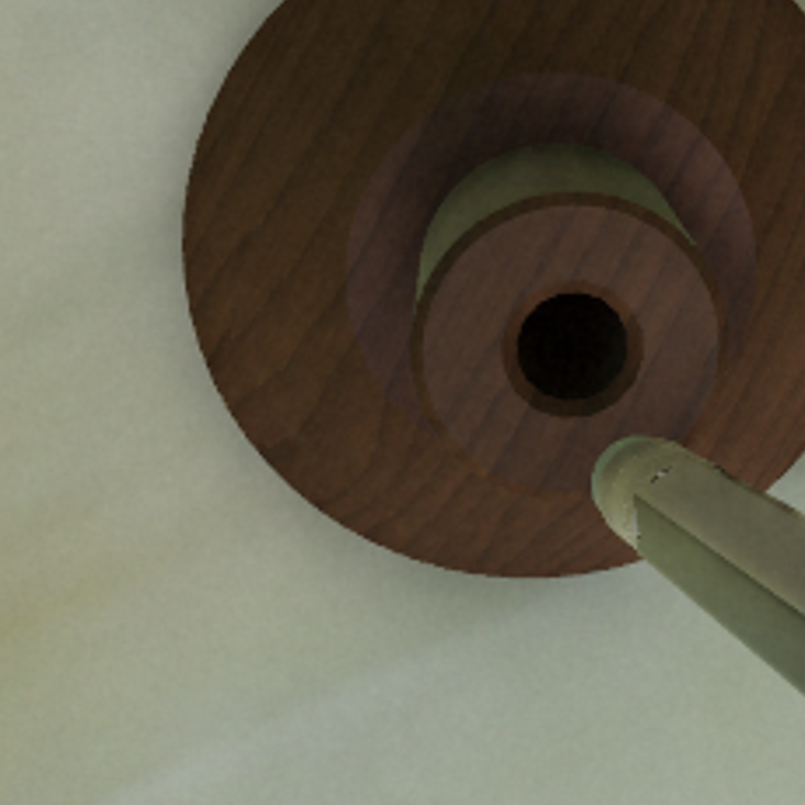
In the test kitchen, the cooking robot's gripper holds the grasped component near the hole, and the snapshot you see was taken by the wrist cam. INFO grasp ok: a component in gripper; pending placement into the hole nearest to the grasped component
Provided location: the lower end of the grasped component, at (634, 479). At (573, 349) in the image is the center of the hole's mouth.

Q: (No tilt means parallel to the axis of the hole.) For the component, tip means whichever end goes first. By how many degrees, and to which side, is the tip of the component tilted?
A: 6° to the left

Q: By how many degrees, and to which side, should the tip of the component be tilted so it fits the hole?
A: 6° to the right

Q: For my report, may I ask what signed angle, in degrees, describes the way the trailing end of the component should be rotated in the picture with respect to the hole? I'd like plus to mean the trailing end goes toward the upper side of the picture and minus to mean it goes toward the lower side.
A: -7°

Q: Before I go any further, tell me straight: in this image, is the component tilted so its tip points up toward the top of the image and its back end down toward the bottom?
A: No

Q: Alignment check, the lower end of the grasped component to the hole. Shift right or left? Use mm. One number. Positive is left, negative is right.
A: 3.3

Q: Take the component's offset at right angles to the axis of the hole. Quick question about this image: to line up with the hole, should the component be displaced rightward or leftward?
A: It should be displaced leftward.

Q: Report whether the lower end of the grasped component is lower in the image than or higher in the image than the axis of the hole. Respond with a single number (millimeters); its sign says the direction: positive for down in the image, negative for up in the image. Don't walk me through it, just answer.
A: 5.6

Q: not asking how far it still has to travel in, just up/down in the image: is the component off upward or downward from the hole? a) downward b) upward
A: a
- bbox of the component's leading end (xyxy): [588, 434, 679, 525]
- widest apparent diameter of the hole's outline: 128 px
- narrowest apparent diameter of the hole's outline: 121 px
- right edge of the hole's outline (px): (636, 346)
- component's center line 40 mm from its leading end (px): (761, 565)

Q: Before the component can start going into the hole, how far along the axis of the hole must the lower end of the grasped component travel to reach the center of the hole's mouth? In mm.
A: Can't tell exactly when looking along the axis: probably 13 to 32 mm. A side view would help.
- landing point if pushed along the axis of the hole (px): (615, 414)
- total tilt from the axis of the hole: 10 deg
